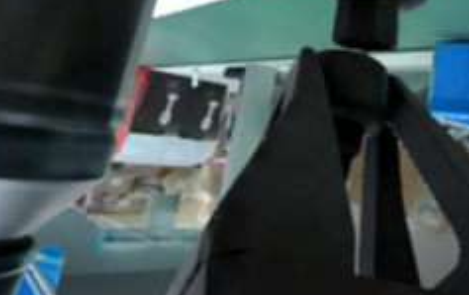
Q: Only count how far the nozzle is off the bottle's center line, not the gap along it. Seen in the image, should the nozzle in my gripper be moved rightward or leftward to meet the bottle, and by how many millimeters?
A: Rightward, 5 mm

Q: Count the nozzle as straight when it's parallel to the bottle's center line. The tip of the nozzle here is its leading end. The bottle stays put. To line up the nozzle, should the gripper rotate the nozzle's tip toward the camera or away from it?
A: Rotate the tip 20° toward the camera.

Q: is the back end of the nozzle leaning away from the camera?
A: no

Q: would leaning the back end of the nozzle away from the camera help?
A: yes
